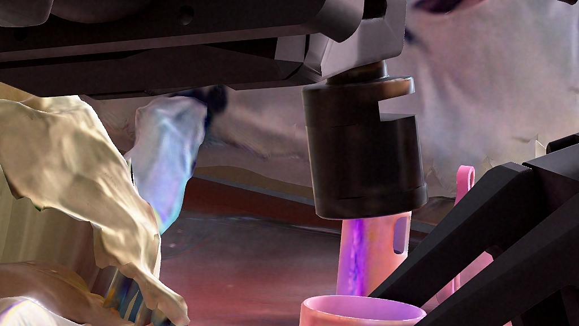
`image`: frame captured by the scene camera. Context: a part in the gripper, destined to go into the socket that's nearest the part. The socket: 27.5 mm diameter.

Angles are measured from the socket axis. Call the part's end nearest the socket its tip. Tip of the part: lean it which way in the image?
Left
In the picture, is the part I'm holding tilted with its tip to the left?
No
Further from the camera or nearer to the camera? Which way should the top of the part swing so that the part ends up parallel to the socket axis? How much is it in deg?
1° further
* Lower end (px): (372, 209)
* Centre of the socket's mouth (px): (364, 308)
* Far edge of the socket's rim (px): (365, 297)
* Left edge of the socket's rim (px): (307, 302)
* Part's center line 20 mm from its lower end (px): (362, 127)
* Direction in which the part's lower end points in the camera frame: [0.12, 0.99, 0.11]
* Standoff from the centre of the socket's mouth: 24.4 mm
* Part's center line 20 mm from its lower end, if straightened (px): (380, 127)
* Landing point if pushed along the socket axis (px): (363, 309)
